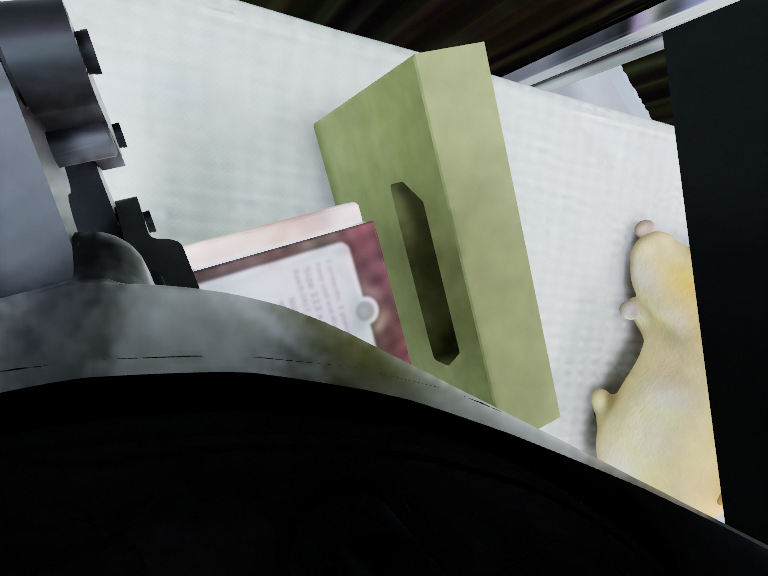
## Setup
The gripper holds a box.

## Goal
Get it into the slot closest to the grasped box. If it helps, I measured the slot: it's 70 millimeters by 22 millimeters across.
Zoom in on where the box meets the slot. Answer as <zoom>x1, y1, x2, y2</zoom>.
<zoom>260, 160, 590, 490</zoom>
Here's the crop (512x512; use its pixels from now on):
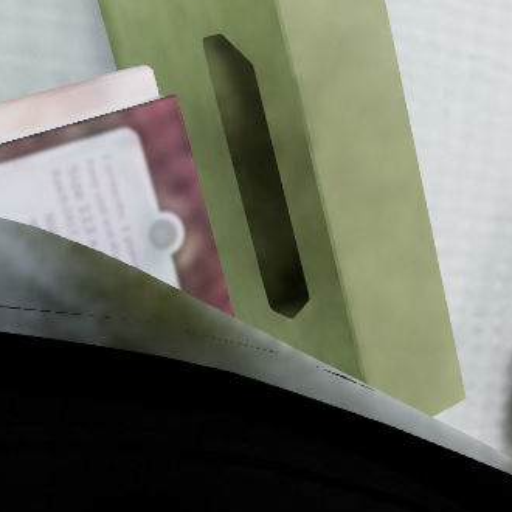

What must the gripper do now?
Move the box 0.9 mm toward the top of the picture and 3.4 mm toward the viewer. Then guide it straight in.
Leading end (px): (190, 211)
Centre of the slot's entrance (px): (258, 182)
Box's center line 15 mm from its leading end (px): (130, 232)
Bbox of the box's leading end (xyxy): [138, 63, 237, 344]
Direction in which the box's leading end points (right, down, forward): [0.87, -0.31, 0.38]
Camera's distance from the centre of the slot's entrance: 18.6 cm
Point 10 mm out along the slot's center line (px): (221, 195)
